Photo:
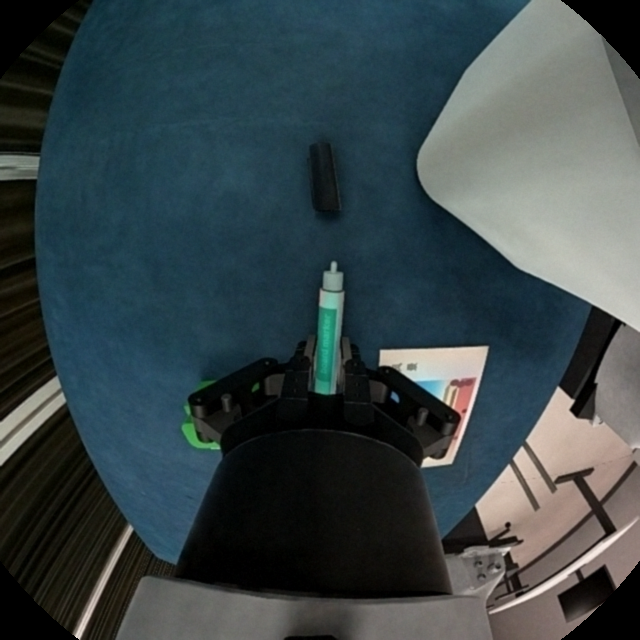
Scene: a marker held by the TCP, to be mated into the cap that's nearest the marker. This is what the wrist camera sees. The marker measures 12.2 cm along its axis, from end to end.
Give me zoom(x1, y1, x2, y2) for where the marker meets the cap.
zoom(260, 190, 420, 350)
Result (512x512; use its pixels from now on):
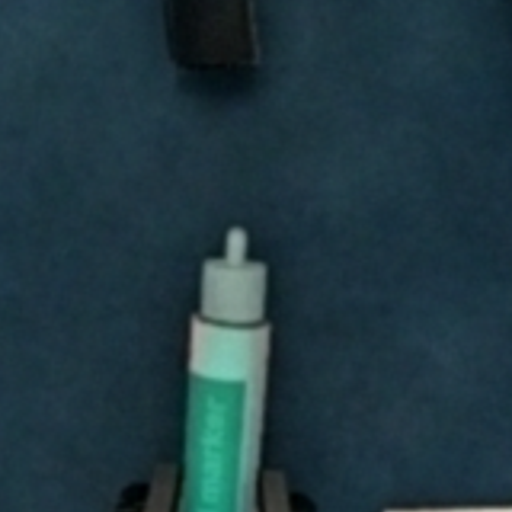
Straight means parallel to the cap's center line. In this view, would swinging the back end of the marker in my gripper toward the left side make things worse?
Yes
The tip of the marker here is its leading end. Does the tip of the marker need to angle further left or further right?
Further left
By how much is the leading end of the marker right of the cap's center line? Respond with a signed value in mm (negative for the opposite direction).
0.3
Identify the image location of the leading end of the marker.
(237, 228)
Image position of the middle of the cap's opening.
(217, 66)
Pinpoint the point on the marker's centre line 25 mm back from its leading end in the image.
(229, 347)
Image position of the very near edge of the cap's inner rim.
(217, 65)
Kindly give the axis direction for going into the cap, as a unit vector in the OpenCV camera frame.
[-0.12, -0.93, -0.34]
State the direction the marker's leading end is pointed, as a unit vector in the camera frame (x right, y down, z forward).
[0.05, -0.94, -0.33]
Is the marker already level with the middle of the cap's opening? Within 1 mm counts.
no
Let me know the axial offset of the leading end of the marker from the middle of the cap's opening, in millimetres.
33.1
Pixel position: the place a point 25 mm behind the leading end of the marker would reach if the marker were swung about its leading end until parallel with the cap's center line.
(249, 345)
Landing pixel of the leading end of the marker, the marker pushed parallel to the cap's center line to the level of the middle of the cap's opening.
(219, 66)
